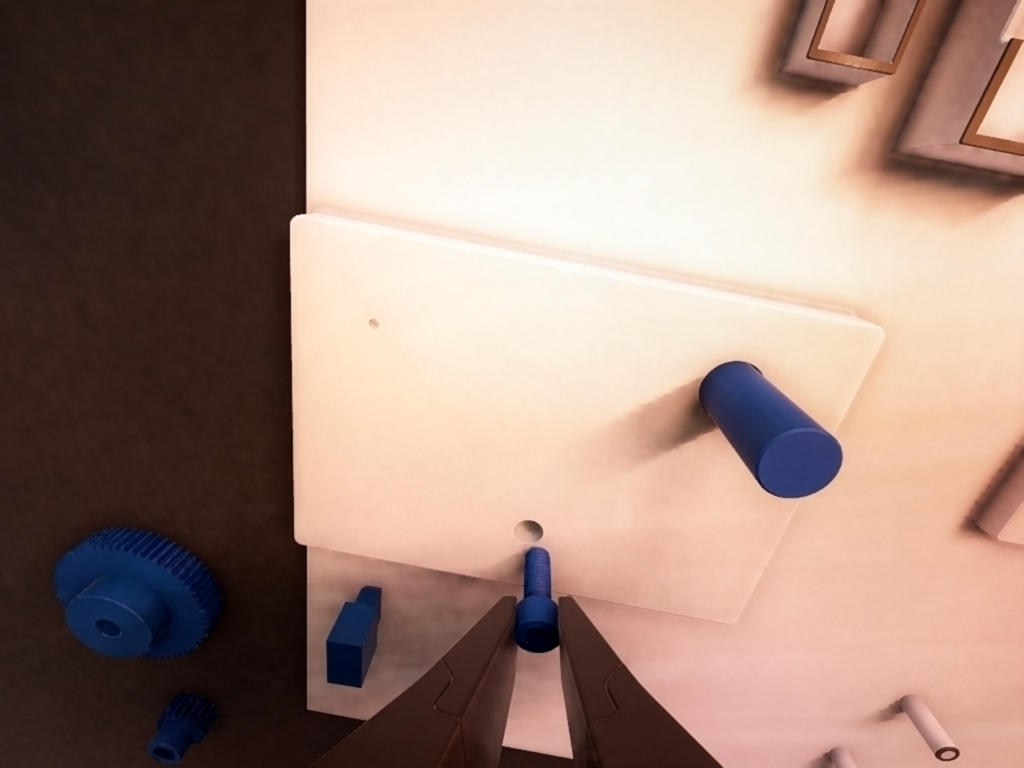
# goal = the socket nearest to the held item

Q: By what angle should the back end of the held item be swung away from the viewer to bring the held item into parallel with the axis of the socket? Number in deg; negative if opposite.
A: -1
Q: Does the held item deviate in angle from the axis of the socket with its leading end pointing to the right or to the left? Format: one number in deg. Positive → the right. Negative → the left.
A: -1
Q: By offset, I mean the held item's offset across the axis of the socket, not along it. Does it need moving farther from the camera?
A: No.
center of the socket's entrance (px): [528, 532]
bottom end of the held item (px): [537, 557]
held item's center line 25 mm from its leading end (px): [537, 626]
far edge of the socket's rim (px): [528, 543]
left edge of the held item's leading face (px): [524, 556]
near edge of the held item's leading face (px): [537, 547]
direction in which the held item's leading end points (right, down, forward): [0.05, -0.40, 0.91]
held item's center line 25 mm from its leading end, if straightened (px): [535, 625]
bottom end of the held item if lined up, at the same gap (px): [528, 535]
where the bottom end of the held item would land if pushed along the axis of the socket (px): [537, 554]
